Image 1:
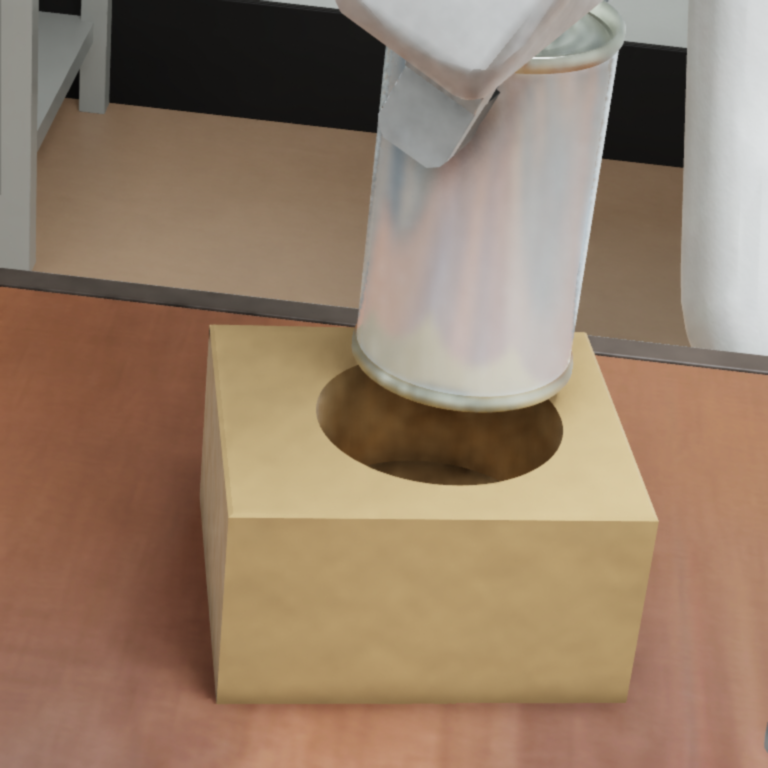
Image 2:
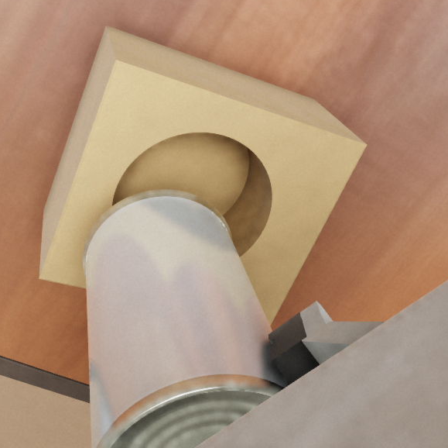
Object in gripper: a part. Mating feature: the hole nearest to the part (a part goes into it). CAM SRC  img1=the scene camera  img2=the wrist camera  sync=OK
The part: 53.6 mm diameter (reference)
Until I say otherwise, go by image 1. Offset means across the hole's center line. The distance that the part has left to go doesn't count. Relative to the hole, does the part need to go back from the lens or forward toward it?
Forward toward the lens, 19.6 mm.
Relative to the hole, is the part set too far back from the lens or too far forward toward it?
Too far back from the lens, 19.6 mm.
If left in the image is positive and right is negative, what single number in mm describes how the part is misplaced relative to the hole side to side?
-3.5 mm
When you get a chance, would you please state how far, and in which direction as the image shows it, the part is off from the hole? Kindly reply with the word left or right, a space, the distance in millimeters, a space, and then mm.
right 3.5 mm
